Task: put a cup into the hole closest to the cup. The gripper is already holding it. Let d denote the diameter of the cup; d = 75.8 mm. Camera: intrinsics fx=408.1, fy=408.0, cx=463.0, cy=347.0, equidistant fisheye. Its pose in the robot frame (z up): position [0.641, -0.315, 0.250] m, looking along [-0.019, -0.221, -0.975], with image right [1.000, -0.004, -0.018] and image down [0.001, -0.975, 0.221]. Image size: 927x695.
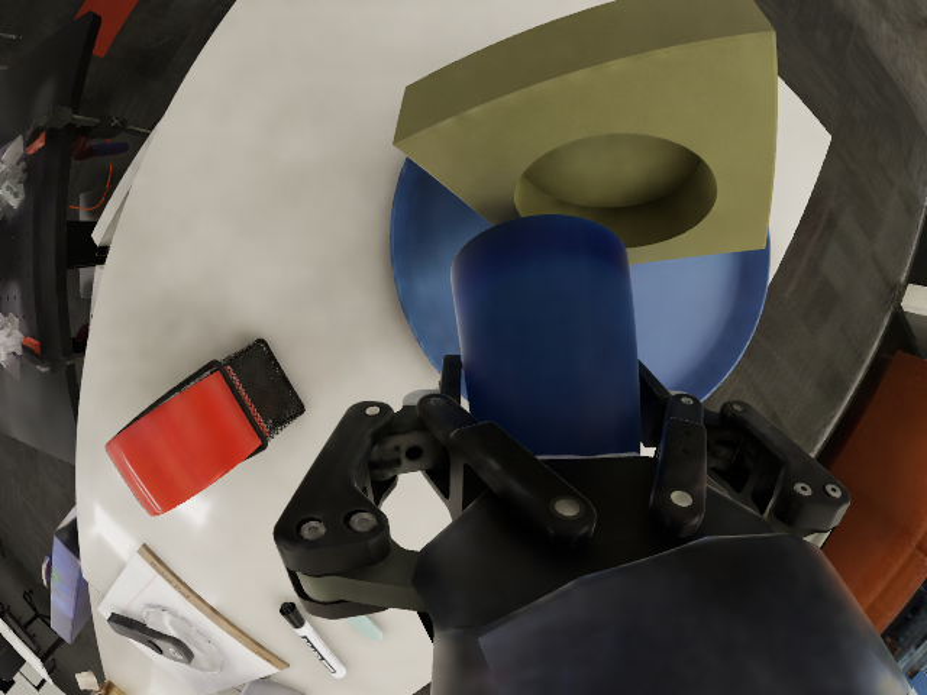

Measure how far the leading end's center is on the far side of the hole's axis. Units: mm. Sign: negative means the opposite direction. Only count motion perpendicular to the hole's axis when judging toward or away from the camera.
28.5
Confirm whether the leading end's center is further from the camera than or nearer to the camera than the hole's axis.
Further
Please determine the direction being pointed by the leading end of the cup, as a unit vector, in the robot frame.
[-0.03, 0.80, -0.59]
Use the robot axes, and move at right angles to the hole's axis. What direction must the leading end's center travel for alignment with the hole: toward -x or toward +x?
+x
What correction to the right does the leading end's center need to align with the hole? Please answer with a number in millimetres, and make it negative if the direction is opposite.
31.7
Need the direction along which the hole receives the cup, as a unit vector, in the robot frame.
[0.06, 0.90, -0.43]
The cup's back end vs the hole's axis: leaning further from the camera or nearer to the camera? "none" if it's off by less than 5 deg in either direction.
Nearer
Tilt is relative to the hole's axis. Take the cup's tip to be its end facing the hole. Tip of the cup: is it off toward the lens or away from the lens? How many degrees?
Away from the lens, 10°
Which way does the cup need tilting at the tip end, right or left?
Right
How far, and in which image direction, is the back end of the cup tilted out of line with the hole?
8° to the right
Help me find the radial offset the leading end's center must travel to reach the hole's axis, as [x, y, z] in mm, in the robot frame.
[23.4, 13.9, 32.9]
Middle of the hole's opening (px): (617, 202)
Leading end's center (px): (540, 273)
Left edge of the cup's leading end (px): (453, 286)
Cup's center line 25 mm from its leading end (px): (547, 326)
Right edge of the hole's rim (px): (714, 205)
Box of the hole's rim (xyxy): [514, 133, 717, 248]
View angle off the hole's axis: 57 deg
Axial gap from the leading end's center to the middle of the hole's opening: 15.9 mm
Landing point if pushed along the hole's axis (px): (540, 240)
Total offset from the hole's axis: 42.7 mm
